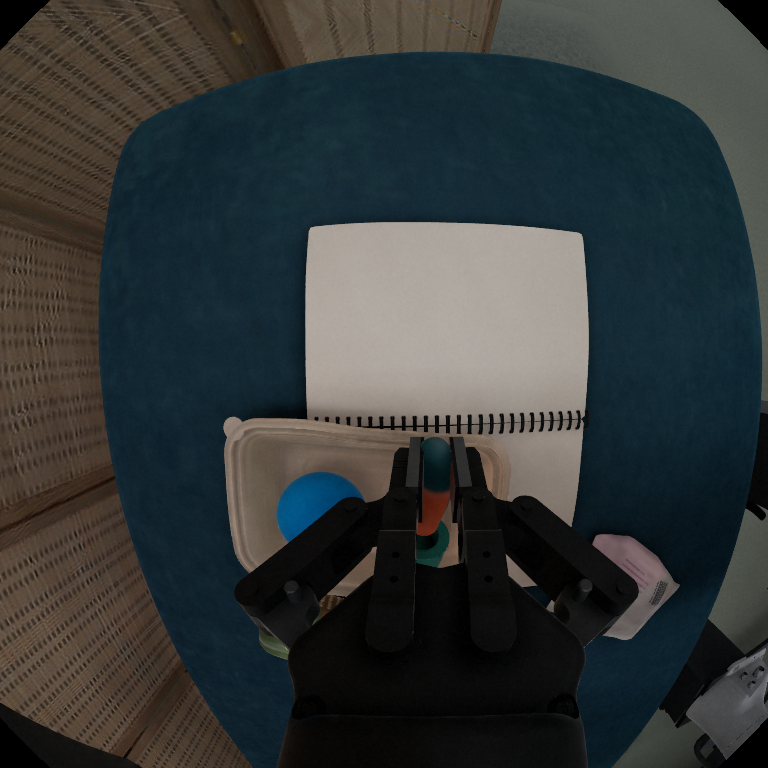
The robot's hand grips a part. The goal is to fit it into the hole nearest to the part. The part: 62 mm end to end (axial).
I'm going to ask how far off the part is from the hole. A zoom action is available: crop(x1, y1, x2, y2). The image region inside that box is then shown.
crop(320, 410, 460, 550)
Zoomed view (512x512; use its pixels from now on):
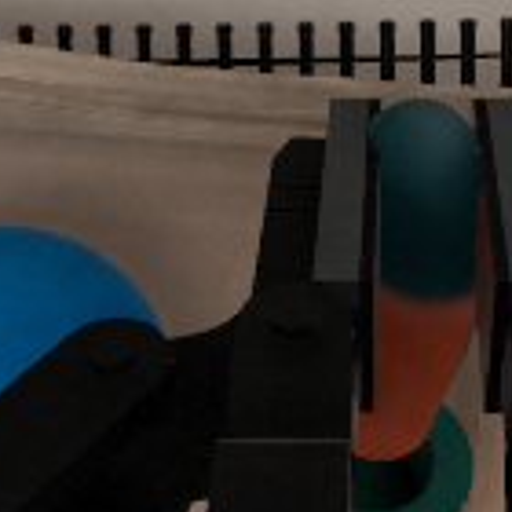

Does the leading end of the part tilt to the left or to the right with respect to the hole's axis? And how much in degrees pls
Left, 1°

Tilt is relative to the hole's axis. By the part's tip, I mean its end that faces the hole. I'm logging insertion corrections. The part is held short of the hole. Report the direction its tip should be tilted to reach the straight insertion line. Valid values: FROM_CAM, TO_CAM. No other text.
FROM_CAM

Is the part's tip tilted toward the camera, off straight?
Yes.

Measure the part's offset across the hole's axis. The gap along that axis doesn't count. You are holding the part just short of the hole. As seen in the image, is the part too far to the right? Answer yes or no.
No

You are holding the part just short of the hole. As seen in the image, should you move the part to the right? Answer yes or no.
Yes

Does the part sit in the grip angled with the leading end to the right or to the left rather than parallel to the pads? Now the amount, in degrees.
Left, 10°

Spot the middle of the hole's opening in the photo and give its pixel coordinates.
(372, 456)

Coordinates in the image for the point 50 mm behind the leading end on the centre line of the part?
(439, 184)

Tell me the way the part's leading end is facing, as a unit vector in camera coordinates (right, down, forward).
[-0.10, 0.84, 0.53]

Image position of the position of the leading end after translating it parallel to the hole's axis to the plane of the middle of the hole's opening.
(356, 461)

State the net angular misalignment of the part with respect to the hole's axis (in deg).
4°
